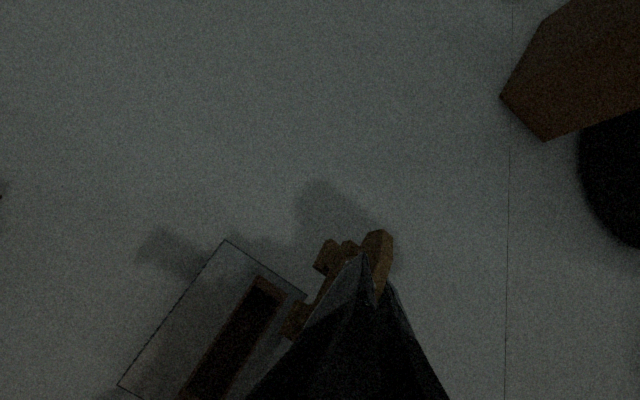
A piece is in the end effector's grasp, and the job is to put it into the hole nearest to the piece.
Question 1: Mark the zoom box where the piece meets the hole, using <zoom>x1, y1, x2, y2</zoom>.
<zoom>40, 60, 380, 400</zoom>
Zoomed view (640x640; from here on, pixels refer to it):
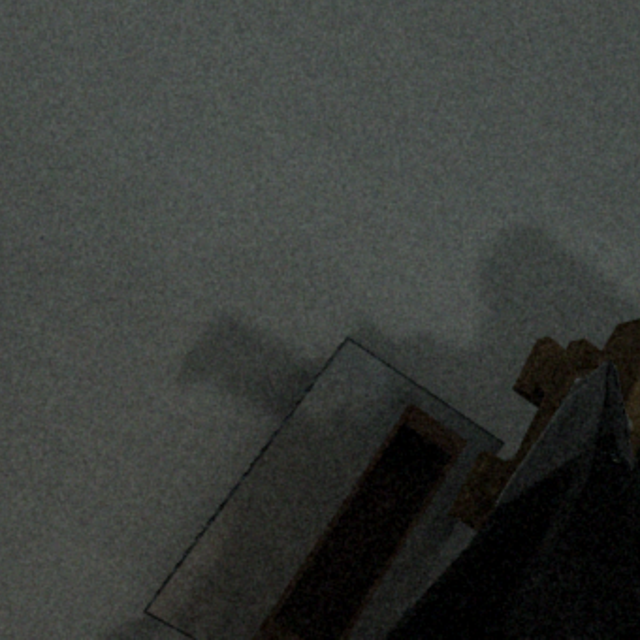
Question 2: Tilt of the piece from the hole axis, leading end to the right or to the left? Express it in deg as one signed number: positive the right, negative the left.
-10.1
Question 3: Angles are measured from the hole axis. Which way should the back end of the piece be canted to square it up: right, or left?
It should be canted left.
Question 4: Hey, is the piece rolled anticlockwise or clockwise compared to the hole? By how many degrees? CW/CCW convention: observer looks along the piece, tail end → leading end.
Anticlockwise, 1.3°
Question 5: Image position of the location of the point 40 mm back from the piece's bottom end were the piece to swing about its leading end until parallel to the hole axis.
(586, 445)
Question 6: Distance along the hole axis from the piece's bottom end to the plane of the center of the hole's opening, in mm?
Hard to tell when looking along the axis: probably 9 to 26 mm. A side view would settle it.
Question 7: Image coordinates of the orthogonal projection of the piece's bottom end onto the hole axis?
(377, 550)
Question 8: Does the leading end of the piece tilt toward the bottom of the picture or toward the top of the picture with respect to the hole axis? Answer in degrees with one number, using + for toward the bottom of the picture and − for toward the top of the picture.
3.4
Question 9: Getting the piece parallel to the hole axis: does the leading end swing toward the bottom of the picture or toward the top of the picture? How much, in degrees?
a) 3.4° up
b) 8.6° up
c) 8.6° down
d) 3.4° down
a
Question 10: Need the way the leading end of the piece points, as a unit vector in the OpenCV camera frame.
[-0.50, 0.23, 0.83]
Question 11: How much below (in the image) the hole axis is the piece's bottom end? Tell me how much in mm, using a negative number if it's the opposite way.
-23.8
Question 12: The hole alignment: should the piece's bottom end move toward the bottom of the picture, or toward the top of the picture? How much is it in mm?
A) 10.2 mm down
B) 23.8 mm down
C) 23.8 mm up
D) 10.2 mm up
B
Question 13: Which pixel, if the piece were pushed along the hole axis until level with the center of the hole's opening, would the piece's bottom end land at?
(491, 426)
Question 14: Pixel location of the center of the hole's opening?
(368, 532)
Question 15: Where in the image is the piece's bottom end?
(513, 431)
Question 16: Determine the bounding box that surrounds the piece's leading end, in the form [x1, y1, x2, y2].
[447, 338, 569, 537]
